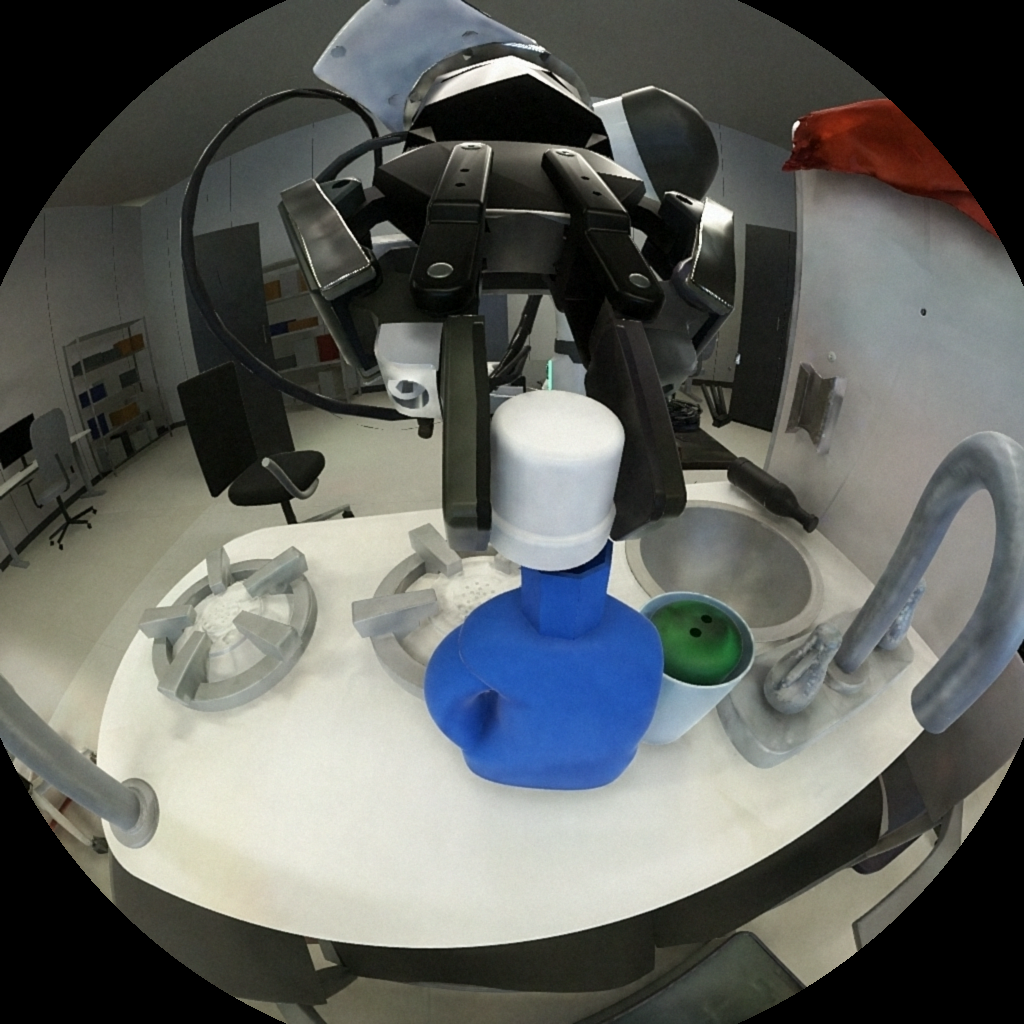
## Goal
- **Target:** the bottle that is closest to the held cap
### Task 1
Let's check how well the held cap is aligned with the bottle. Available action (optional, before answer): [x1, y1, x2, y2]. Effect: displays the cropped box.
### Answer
[410, 360, 690, 640]
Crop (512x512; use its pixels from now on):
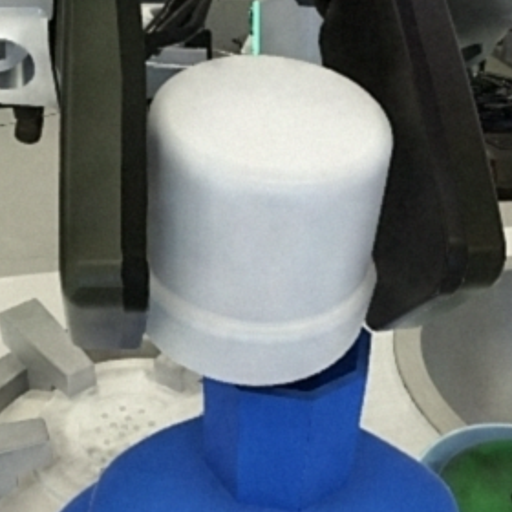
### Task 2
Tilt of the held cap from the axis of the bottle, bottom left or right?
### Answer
left
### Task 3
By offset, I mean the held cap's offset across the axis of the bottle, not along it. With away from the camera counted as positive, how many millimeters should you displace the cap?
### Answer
1.5 mm
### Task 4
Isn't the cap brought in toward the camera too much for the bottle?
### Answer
Yes
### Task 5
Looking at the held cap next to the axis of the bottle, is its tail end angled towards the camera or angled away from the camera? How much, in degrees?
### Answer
towards, 13 deg
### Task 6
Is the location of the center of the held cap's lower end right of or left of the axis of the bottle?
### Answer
left
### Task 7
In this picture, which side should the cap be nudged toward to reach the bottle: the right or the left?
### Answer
It should be nudged toward the right.
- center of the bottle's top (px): (289, 342)
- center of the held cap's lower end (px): (249, 290)
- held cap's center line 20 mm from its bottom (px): (269, 135)
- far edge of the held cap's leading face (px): (256, 214)
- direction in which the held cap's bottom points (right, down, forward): [-0.03, 0.70, 0.72]
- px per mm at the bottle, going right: 8.6
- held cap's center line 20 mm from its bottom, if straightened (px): (251, 113)
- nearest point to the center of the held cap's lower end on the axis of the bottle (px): (293, 284)
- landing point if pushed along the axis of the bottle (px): (247, 348)
